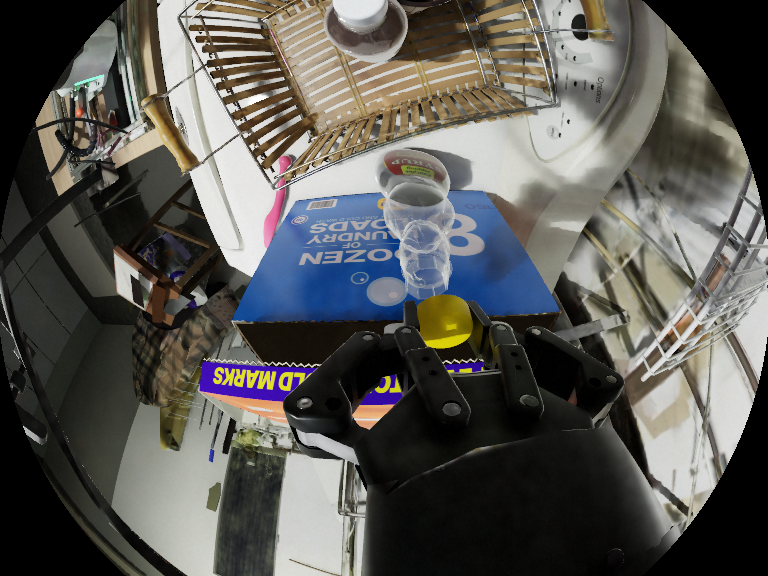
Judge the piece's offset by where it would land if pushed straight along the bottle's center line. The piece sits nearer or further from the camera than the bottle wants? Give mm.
Further, 8.1 mm.

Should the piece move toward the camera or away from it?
toward

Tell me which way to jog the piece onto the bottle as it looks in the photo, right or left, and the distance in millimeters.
Left, 6.3 millimeters

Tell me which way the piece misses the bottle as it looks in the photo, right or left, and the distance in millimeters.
Right, 6.3 millimeters
